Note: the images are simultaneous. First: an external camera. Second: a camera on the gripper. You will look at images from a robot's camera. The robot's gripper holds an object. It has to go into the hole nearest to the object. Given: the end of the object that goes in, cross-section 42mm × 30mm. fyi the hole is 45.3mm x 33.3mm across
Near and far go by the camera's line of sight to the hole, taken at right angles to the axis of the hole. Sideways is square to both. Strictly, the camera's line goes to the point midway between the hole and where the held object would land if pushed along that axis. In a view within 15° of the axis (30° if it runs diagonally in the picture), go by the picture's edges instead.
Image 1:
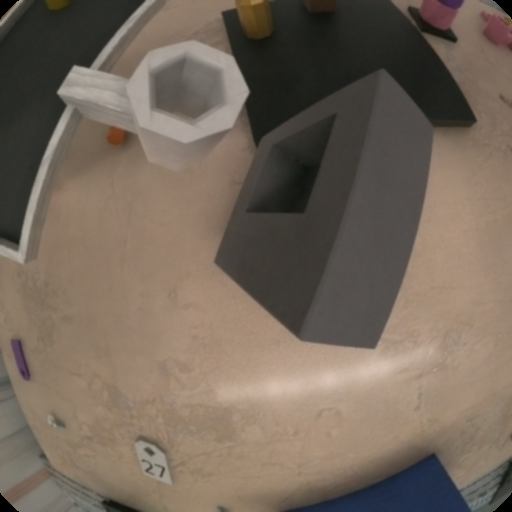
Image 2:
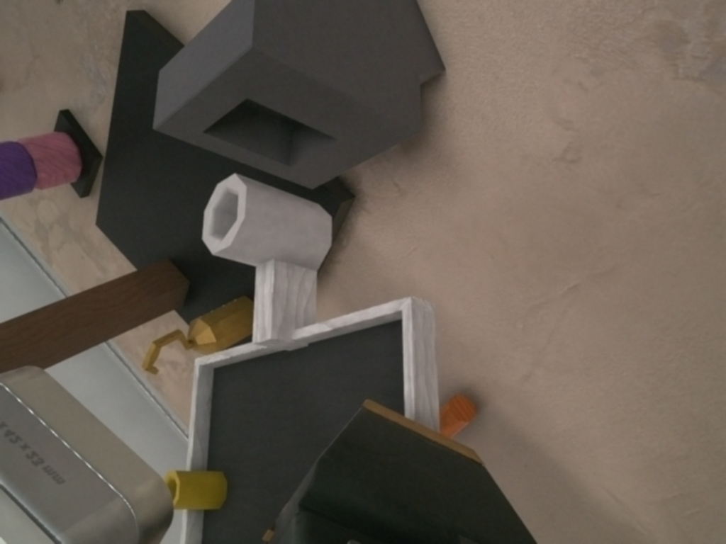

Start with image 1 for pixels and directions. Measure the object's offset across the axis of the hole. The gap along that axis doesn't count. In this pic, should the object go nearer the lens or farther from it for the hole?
Nearer
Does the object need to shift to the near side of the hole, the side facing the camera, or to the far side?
near
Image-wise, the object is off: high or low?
High
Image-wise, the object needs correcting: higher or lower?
Lower
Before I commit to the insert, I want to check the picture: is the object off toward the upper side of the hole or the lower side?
It's off toward the upper side in the picture.
